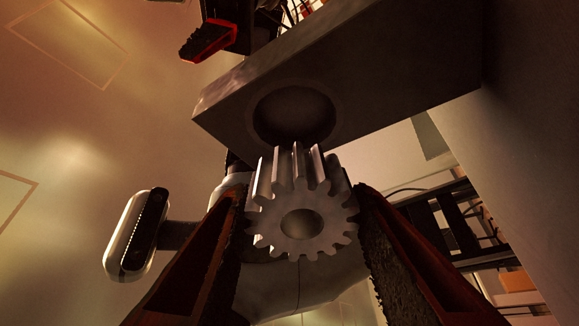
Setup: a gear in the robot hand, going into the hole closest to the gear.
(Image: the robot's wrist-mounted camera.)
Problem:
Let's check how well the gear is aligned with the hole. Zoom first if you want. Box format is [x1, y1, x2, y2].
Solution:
[150, 10, 400, 260]
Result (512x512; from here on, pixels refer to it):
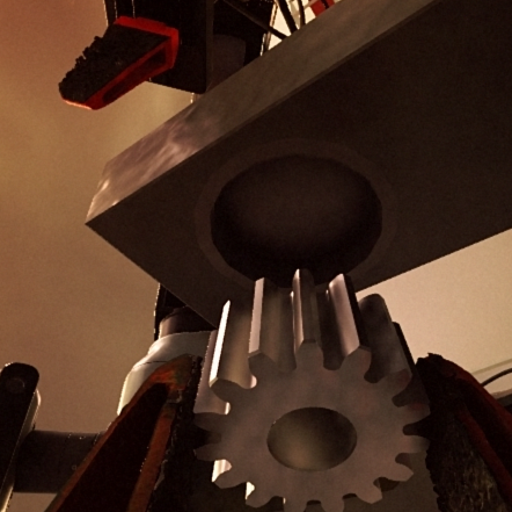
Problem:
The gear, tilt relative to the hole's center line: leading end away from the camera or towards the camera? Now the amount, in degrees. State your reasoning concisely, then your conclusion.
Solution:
If it were straight, the gear would be seen about 56° from end-on
It's seen about 36° from end-on
Its rear end leans 56 - 36 = 20° towards the camera, so its leading end points away from the camera
Answer: away, 20°
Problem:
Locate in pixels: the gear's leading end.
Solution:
(305, 354)
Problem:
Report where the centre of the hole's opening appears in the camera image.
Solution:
(296, 230)
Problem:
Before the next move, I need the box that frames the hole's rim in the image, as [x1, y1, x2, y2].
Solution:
[210, 154, 382, 287]
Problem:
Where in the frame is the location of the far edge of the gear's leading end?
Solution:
(310, 425)
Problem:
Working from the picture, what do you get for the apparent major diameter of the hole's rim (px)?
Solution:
173 px
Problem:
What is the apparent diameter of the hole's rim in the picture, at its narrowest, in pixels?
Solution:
133 px
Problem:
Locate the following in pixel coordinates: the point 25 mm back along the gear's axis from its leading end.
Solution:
(311, 439)
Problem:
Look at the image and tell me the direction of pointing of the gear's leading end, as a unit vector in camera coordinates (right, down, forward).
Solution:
[-0.01, -0.52, 0.86]
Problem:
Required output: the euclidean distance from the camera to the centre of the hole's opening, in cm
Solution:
13.2 cm
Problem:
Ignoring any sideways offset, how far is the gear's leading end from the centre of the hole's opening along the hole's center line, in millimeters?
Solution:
40.1 mm
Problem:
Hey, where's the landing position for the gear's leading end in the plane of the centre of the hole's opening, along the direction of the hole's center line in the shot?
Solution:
(297, 232)
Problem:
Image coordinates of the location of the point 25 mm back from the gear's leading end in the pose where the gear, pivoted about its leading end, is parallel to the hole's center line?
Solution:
(313, 466)
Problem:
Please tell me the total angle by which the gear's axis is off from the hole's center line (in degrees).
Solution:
20°
